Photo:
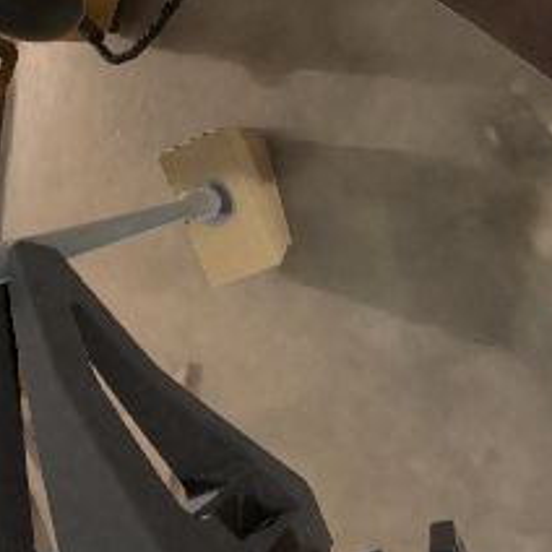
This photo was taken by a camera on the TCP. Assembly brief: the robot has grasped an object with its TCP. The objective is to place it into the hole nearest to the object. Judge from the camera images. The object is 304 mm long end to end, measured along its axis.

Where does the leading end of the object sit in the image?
(207, 201)
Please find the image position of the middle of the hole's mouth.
(213, 203)
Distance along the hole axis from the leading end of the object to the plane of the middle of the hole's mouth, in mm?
Hard to tell from nearly end-on: about 0 to 10 mm. A look from the side would settle it.
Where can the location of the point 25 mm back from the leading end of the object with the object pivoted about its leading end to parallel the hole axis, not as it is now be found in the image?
(197, 207)
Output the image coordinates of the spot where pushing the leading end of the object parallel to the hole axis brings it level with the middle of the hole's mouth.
(209, 200)
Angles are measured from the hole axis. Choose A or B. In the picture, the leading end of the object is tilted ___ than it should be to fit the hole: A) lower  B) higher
A
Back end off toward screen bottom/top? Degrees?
Toward screen top, 4°
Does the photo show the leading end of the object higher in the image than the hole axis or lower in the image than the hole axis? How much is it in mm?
1.2 mm higher
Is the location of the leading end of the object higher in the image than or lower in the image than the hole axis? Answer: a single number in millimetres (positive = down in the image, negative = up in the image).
-1.2
